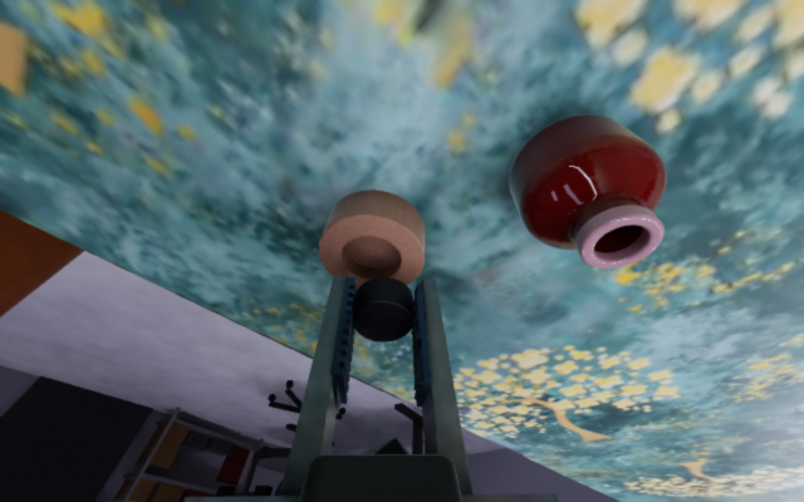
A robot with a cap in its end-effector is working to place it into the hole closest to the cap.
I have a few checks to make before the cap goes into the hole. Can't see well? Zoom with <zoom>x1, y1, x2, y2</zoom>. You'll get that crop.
<zoom>290, 180, 470, 360</zoom>
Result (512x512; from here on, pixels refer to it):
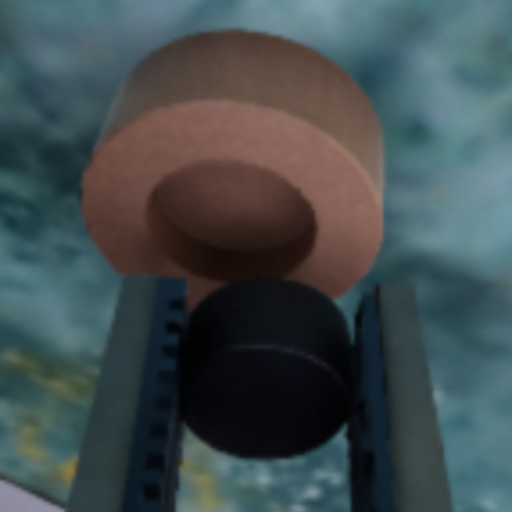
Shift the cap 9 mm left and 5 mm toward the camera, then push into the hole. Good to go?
No. Tilt the cap's back end 4° left and 8° away from the camera, pivoting on its leading end. Then make that move, and push it straight in.
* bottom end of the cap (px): (267, 339)
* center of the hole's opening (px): (231, 226)
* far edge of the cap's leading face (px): (257, 395)
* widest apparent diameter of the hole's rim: 173 px
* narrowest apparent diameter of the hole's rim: 121 px
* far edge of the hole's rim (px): (223, 282)
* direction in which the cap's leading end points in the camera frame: [-0.03, -0.57, 0.82]
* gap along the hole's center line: 19 mm
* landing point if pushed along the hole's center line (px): (279, 252)
